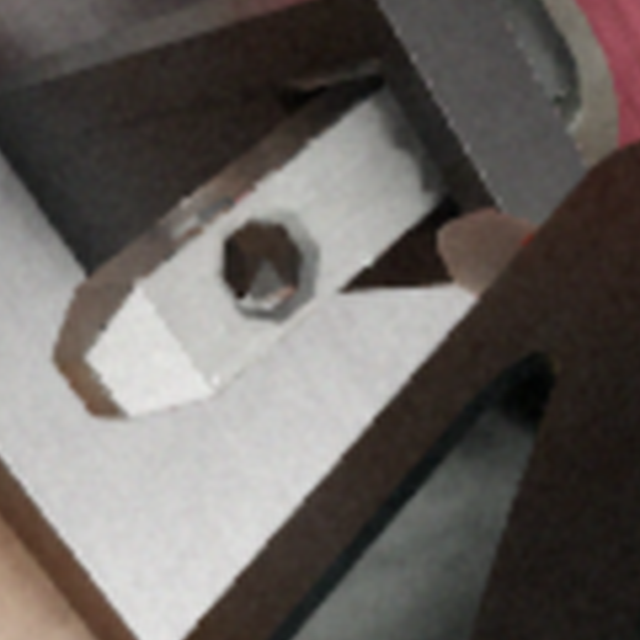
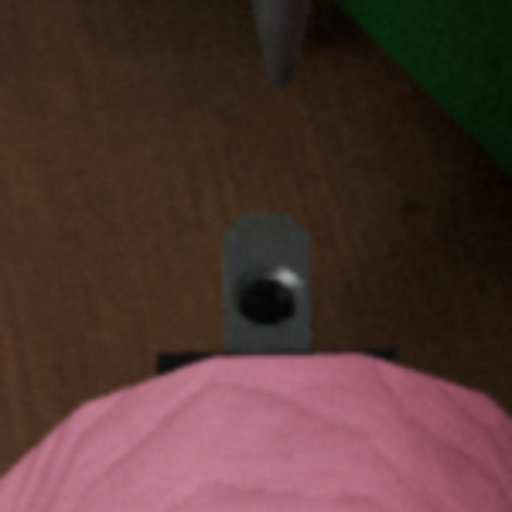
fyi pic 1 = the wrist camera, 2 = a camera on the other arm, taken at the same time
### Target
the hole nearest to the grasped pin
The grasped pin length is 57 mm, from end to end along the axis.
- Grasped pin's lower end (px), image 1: [453, 239]
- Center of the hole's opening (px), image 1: [268, 263]
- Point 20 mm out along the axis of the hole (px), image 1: [412, 249]
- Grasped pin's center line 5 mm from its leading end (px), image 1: [480, 250]
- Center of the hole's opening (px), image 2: [267, 295]
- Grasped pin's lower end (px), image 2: [280, 83]
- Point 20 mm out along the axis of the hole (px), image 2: [274, 135]
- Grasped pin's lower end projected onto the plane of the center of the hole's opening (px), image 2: [271, 295]
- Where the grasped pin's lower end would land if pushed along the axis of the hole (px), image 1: [264, 258]
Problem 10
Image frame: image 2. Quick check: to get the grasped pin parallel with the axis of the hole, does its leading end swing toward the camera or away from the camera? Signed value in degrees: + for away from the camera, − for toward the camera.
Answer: 18
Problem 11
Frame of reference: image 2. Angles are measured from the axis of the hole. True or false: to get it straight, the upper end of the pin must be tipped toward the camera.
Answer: True
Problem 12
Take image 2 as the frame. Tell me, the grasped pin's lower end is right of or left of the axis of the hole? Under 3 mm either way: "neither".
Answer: neither
